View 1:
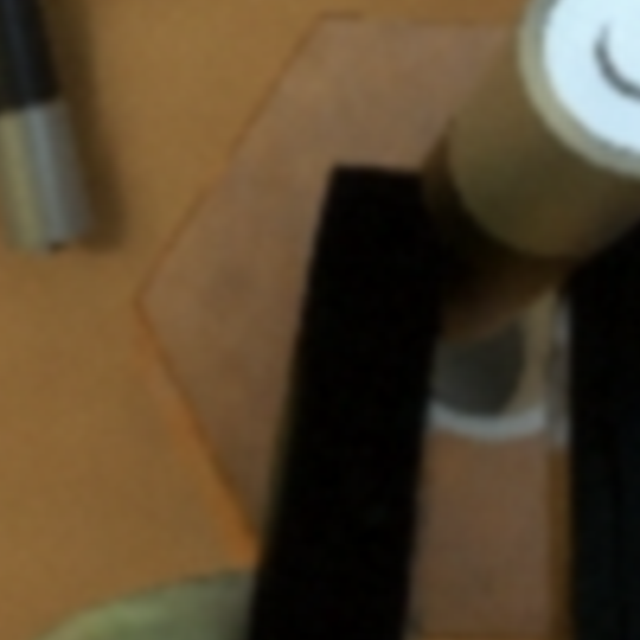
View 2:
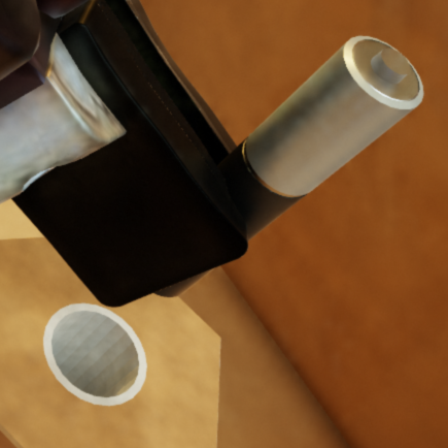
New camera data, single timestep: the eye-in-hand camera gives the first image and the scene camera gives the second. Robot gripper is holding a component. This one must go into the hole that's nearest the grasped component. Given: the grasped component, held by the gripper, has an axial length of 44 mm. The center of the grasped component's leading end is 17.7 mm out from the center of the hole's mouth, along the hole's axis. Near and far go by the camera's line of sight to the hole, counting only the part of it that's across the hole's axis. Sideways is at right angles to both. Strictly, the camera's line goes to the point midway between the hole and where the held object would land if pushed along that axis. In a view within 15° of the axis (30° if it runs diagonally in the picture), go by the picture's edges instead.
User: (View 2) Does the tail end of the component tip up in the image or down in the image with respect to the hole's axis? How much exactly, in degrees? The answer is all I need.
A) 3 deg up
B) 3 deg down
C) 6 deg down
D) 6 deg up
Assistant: B
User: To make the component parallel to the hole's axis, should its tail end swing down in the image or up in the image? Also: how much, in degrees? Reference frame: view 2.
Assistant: 3 deg up
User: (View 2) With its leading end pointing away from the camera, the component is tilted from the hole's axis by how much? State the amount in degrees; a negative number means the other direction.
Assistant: 0
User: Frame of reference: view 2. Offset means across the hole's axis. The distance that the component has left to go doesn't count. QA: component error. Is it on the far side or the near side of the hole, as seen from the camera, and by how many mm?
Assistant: Far side, 5.3 mm
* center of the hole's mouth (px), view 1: (485, 311)
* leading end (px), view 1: (450, 264)
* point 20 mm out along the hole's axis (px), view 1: (543, 271)
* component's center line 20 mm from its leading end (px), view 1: (520, 190)
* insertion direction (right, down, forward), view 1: [-0.11, 0.35, 0.93]
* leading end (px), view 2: (159, 268)
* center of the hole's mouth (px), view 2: (95, 352)
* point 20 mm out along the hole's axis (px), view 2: (161, 288)
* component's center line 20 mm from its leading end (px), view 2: (247, 190)
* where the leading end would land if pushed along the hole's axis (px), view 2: (102, 325)
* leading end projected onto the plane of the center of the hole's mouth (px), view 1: (410, 301)
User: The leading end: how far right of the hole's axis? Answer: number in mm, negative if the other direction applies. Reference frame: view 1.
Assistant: -5.7
